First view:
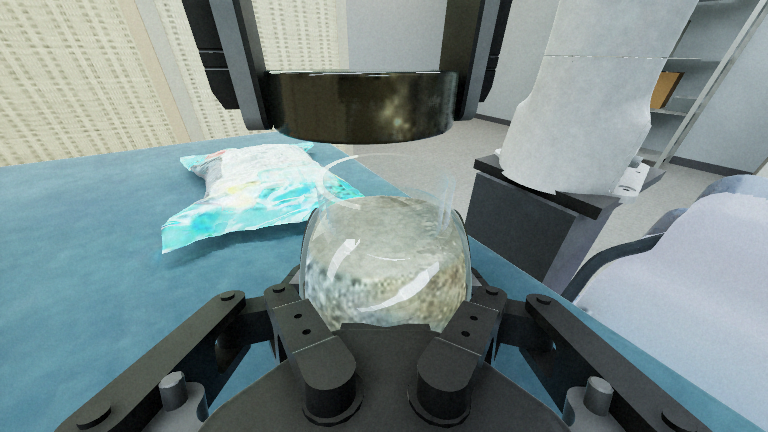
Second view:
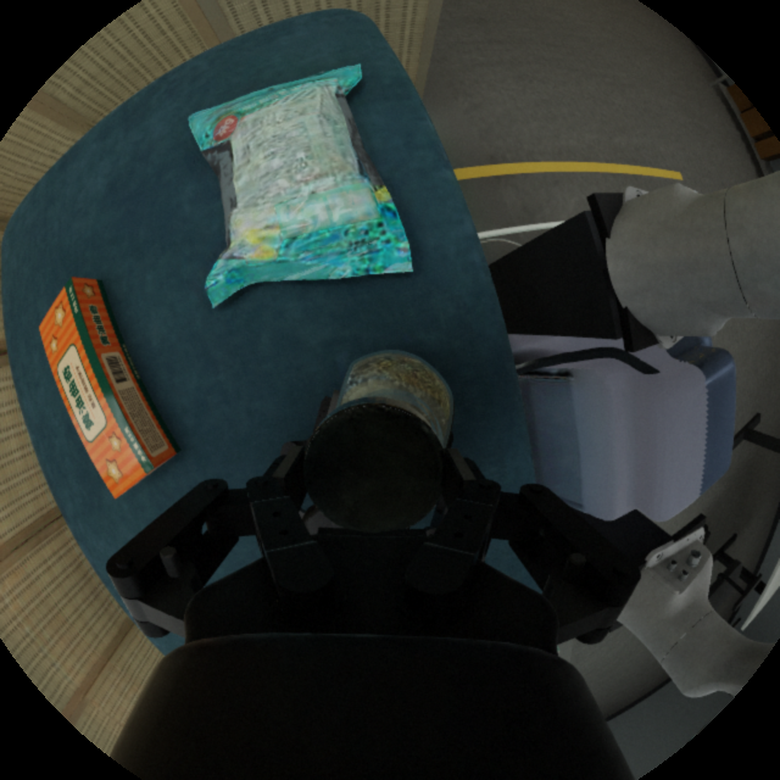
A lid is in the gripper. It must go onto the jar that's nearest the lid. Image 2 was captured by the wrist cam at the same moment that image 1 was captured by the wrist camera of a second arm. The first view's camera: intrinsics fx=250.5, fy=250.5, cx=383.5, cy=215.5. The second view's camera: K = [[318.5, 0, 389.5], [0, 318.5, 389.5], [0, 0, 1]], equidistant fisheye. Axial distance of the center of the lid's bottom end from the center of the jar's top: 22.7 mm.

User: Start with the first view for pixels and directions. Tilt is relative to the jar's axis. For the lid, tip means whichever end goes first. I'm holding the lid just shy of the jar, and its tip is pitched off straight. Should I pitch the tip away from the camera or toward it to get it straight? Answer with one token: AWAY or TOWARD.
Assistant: AWAY
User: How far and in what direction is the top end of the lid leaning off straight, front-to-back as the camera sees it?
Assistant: 2° away from the camera
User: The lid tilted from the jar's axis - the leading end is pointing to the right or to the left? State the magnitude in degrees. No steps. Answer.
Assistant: Right, 1°
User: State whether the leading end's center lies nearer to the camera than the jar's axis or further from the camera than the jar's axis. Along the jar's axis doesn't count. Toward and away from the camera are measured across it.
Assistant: Nearer
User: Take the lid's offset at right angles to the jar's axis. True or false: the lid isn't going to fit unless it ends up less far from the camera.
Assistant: False
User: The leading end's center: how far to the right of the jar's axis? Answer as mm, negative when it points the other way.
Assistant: -8.2
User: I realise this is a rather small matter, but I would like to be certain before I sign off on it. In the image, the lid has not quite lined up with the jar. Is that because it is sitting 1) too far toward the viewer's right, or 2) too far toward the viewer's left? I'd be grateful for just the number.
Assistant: 2
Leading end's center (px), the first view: (365, 122)
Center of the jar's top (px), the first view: (385, 175)
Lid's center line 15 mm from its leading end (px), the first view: (363, 77)
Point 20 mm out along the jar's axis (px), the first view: (386, 128)
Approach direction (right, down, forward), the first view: [-0.02, 0.84, 0.55]
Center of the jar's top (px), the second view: (390, 446)
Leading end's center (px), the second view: (375, 461)
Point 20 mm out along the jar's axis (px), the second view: (391, 460)
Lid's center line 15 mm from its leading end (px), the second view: (374, 473)
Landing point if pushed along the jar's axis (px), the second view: (375, 445)
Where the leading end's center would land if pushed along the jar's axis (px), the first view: (366, 177)
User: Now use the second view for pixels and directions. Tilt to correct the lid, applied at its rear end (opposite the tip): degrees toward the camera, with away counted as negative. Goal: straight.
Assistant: -2°
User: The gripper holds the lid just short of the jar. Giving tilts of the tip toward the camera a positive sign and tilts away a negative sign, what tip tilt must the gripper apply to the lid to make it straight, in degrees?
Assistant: +2°
